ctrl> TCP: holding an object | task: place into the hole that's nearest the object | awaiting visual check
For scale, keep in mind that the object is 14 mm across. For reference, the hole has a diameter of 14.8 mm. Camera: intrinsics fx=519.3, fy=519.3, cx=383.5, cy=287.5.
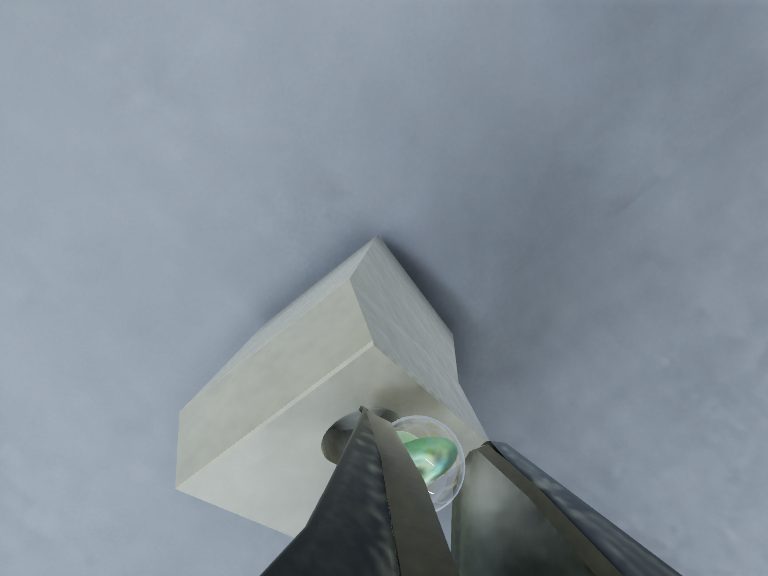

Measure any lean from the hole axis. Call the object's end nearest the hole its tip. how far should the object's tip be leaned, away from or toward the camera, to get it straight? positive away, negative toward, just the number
+3.5°
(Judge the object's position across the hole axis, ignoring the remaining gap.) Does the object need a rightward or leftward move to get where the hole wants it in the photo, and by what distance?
Leftward, 6.8 mm
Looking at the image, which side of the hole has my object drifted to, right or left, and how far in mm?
Right, 6.8 mm
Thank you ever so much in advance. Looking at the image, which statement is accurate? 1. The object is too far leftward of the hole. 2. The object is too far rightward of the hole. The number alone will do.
2
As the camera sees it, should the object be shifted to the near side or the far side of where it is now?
the far side
